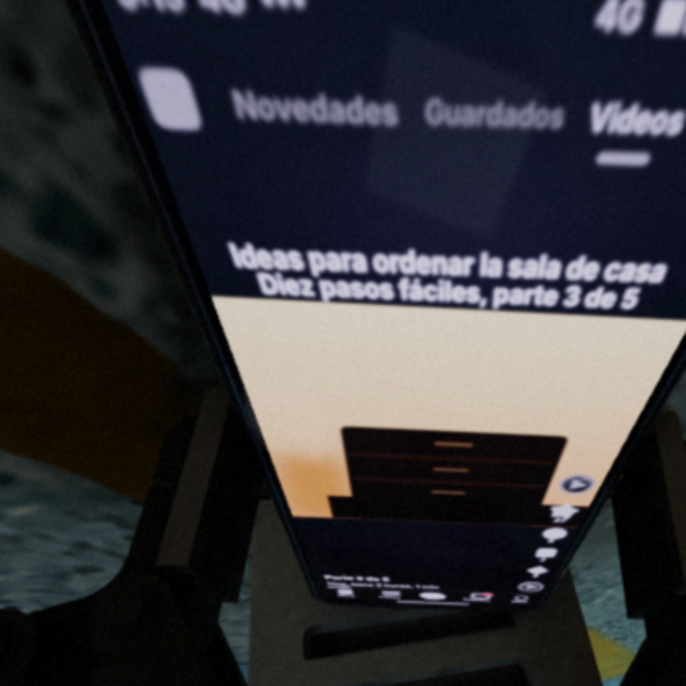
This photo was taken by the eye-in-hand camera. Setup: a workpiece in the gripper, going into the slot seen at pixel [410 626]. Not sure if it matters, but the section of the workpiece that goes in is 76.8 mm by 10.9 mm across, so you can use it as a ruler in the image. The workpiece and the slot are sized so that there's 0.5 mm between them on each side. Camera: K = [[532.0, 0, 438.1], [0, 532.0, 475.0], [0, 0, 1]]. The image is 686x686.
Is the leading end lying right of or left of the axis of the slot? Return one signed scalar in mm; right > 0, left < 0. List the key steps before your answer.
Leading end at (428, 596), slot at (410, 626)
Gap along the axis ≈ 14.6 mm
Pushed straight in, it lands at (431, 608)
Its miss has a component of 25.3 px right
Scale that way ≈ 2.78 px/mm
Offset = 25.3 / 2.78 = 9.1 mm
Final answer: 9.1
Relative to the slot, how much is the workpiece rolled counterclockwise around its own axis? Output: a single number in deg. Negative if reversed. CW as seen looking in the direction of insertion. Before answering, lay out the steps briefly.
Across its leading end, its midline runs from (330, 592) to (525, 599)
Matched to the slot, that would run from (329, 608) to (523, 584)
So it's rolled about 10° clockwise
Final answer: -10
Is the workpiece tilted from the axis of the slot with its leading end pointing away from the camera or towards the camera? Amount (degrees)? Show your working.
If it were straight, the workpiece would be seen about 18° from end-on
It's seen about 21° from end-on
Its back end leans 21 - 18 = 3° away from the camera, so its leading end points towards the camera
Final answer: towards, 3°
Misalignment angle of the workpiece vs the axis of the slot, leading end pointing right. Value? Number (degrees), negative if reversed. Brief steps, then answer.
Leading end at (428, 596)
50 mm back along its center line: (434, 525)
If it were straight, that would be at (415, 537)
The difference has a component of 22.1 px right
At about 3.82 px/mm, that's 22.1 / 3.82 = 5.8 mm
Its back end leans asin(5.8 / 50) = 7° that way, so its leading end points left
Final answer: -7
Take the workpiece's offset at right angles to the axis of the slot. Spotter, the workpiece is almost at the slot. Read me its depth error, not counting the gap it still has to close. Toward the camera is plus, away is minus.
-3.9 mm
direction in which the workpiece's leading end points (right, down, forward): [-0.05, 0.56, 0.83]
